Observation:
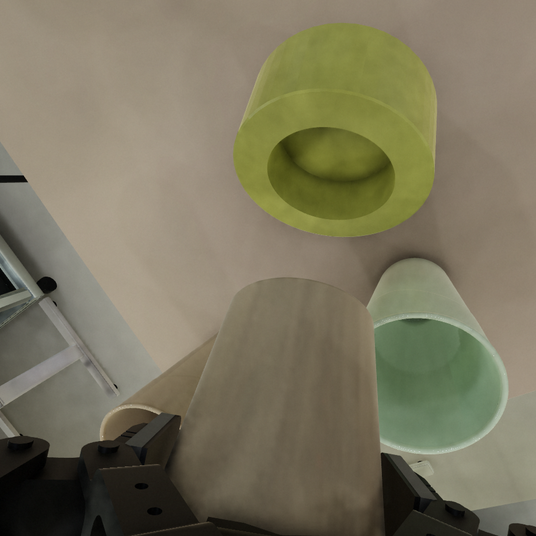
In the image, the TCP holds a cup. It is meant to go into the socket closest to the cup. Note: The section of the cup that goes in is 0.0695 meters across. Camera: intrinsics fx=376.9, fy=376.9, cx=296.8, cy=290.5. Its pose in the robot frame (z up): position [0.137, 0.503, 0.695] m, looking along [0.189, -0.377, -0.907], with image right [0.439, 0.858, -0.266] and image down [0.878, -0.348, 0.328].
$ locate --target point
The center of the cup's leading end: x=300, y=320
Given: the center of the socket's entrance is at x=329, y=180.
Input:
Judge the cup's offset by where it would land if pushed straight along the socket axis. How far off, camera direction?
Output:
12.6 mm too close to the camera.

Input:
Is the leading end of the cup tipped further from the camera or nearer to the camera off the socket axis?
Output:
further

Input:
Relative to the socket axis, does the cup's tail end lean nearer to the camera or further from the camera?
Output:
nearer

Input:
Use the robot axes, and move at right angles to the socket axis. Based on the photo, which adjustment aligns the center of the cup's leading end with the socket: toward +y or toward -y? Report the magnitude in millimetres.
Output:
-y, 6.3 mm

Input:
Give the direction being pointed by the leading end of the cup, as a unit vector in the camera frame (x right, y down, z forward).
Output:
[0.14, -0.80, 0.58]

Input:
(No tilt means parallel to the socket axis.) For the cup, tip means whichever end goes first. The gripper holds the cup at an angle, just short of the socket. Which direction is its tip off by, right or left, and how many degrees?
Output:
Left, 2 degrees

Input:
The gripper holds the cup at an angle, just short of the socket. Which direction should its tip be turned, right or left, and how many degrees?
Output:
Right, 2 degrees

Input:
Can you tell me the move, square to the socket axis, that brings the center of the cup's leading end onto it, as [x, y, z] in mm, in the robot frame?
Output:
[6.9, -6.3, -8.5]

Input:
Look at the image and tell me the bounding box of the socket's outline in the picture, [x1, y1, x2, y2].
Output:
[267, 127, 395, 219]

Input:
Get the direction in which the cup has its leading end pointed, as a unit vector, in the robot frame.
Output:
[-0.53, 0.18, -0.83]

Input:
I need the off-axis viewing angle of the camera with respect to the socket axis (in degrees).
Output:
48°

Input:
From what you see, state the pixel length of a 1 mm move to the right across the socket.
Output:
1.7

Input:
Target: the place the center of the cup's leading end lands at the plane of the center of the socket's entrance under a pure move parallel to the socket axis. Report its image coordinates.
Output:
x=331, y=164

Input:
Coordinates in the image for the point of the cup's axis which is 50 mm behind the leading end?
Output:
x=282, y=432

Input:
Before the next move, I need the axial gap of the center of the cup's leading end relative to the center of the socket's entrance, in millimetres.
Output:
94.7 mm

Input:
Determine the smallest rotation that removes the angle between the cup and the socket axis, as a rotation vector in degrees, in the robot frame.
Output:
[7, 7, -3]

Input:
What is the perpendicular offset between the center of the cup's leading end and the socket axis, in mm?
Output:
12.6 mm
